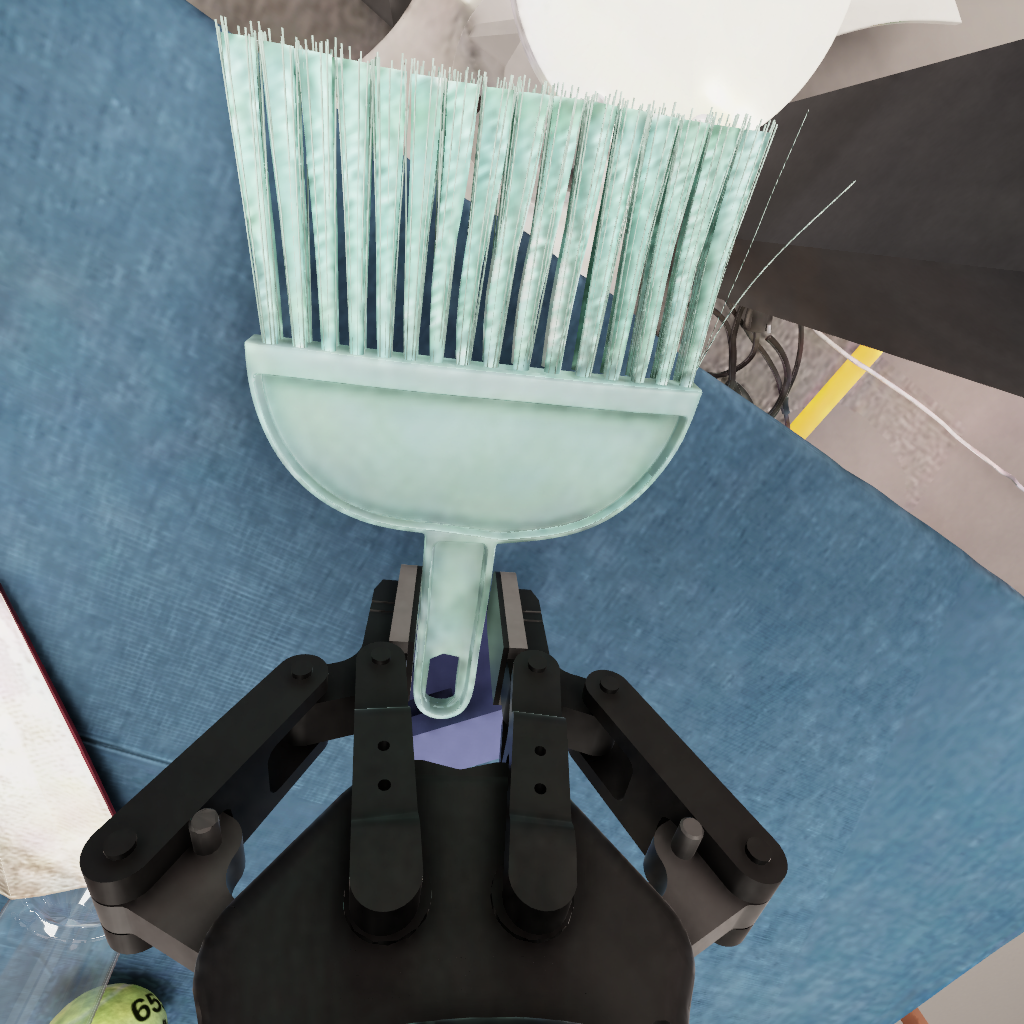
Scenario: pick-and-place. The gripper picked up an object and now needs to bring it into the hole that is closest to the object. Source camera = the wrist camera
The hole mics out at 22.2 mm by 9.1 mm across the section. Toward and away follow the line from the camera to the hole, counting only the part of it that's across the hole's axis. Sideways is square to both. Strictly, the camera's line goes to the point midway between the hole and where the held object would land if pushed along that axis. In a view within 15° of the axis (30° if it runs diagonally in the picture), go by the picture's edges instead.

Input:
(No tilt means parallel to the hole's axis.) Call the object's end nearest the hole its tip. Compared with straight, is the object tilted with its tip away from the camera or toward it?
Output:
It's tilted with its tip away from the camera.
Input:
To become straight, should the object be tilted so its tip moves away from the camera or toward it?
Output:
It should be tilted so its tip moves toward the camera.
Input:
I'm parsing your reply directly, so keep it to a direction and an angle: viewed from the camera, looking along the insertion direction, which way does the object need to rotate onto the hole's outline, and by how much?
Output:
counterclockwise 2°
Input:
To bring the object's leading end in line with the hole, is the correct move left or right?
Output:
Left
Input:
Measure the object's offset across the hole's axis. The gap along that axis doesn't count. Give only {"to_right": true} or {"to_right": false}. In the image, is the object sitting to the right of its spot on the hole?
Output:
{"to_right": true}
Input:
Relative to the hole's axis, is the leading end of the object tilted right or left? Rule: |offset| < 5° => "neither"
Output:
Left
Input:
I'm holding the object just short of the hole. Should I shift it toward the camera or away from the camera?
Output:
I should shift it away from the camera.
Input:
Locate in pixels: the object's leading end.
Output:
(440,711)
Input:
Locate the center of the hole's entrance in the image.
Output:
(425,703)
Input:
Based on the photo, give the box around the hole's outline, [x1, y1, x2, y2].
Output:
[397, 687, 453, 721]
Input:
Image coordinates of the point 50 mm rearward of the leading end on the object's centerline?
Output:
(451,603)
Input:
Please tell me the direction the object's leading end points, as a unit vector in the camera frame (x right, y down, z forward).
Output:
[-0.13, 0.87, 0.48]
